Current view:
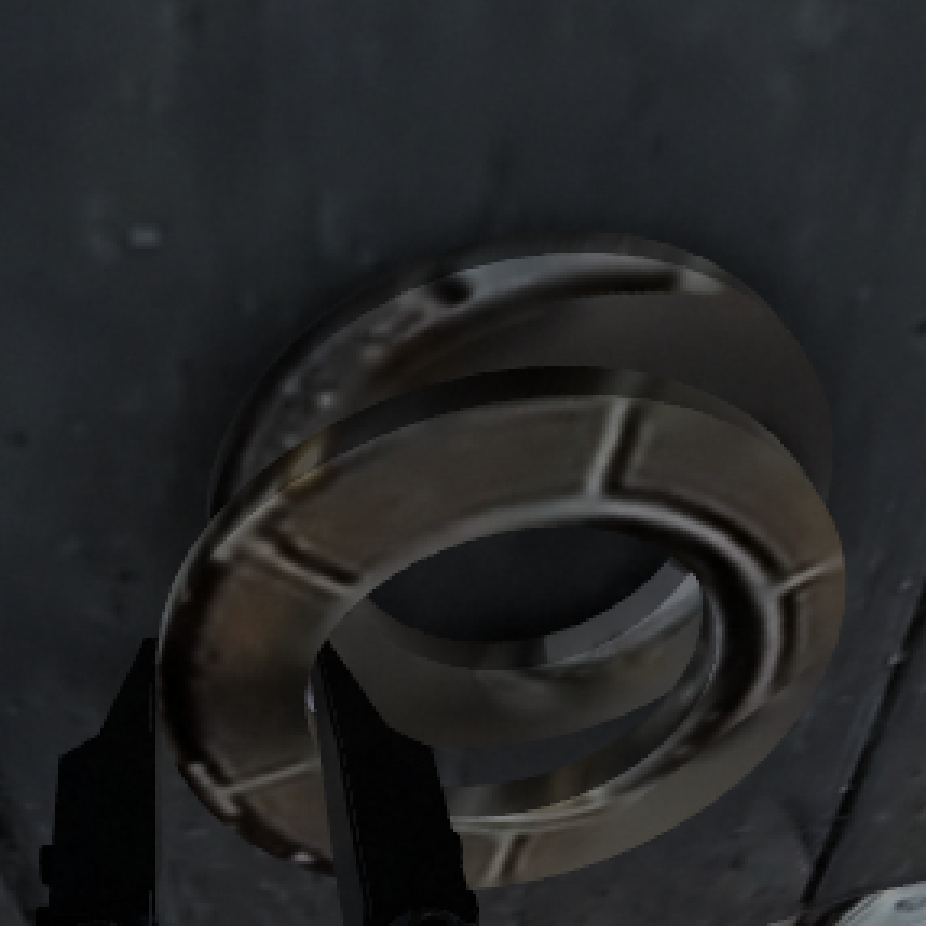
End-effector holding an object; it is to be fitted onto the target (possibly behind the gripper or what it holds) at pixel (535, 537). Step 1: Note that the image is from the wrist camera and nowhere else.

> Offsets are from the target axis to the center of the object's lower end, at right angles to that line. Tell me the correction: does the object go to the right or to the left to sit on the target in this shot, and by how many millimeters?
To the right, 9.8 millimeters
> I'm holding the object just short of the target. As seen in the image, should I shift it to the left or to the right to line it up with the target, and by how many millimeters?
To the right, 9.8 mm
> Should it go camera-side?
Yes.
